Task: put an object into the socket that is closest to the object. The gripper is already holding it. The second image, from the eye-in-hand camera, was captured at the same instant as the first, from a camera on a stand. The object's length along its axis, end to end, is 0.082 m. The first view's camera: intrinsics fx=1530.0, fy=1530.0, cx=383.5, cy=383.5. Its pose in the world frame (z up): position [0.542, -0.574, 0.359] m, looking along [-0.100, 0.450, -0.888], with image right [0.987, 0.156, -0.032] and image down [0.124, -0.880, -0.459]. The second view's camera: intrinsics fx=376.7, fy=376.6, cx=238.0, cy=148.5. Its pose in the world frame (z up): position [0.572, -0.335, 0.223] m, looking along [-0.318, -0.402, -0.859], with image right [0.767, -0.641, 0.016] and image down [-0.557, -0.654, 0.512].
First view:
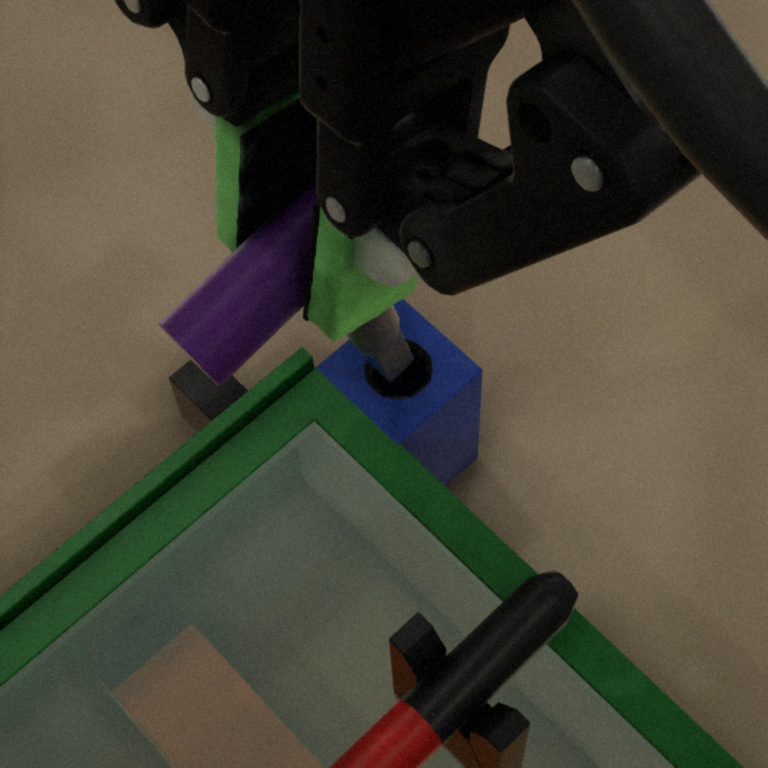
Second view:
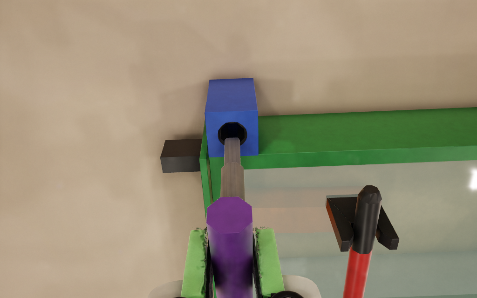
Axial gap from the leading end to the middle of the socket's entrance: 4.5 mm
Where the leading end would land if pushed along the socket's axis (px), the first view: [393, 372]
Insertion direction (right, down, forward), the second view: [-0.02, -0.51, 0.86]
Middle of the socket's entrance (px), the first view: [398, 368]
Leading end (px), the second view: [232, 141]
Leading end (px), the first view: [392, 363]

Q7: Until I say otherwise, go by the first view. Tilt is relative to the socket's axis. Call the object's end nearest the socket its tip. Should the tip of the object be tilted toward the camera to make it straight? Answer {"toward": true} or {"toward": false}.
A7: {"toward": true}

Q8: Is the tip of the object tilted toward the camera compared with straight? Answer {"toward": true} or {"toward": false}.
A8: {"toward": false}
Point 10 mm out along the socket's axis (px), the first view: [397, 348]
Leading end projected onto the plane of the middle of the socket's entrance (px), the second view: [232, 137]
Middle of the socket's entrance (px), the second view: [232, 135]

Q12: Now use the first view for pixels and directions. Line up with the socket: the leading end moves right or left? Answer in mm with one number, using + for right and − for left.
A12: 1.3

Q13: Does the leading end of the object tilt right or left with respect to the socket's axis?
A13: Right
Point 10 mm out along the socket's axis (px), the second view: [232, 144]
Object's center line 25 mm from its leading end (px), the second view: [232, 175]
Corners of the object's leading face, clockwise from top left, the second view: [225, 136], [238, 136], [239, 146], [226, 146]
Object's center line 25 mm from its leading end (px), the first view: [371, 324]

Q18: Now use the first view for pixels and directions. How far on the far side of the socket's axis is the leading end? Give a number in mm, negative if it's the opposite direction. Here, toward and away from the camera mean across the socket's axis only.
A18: -1.0

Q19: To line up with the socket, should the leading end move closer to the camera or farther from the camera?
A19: Farther

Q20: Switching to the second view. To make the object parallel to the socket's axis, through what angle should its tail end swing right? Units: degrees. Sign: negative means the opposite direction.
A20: 0
